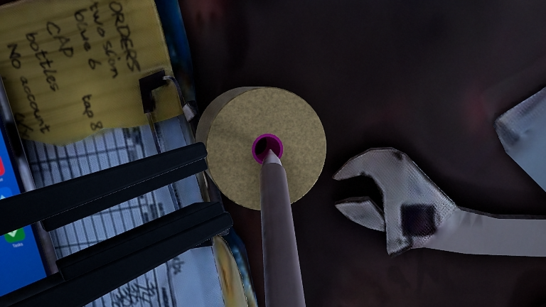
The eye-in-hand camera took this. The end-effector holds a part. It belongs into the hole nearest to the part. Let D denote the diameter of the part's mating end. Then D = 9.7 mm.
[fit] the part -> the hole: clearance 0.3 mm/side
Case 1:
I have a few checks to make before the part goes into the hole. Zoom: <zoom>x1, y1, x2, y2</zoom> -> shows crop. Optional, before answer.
<zoom>220, 110, 320, 210</zoom>
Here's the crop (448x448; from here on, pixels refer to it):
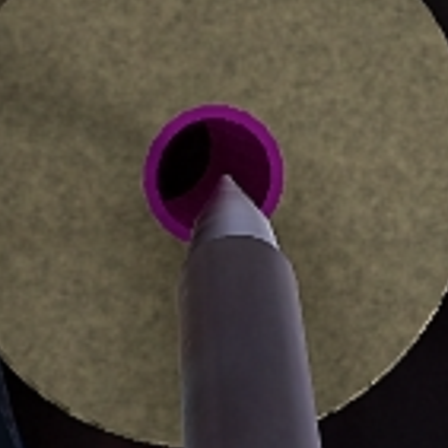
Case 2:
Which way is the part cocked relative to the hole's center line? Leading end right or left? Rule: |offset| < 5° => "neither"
Right
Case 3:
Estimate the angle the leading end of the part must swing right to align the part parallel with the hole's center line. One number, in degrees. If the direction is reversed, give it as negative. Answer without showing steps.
-10
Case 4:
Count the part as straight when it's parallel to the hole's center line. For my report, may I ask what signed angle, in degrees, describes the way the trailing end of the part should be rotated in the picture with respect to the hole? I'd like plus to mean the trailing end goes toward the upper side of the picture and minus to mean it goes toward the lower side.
+18°
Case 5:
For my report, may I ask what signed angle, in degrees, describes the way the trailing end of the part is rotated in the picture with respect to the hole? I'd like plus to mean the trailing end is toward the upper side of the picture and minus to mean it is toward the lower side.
-18°
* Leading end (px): [225, 179]
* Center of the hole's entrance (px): [214, 176]
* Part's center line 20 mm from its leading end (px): [236, 284]
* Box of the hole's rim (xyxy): [156, 118, 270, 234]
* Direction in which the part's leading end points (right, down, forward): [-0.05, -0.43, 0.90]
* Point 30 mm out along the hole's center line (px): [299, 220]
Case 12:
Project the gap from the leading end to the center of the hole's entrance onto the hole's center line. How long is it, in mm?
Unclear from nearly end-on: roughly 0 to 19 mm. A look from the side would help.
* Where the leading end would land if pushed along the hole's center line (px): [220, 177]
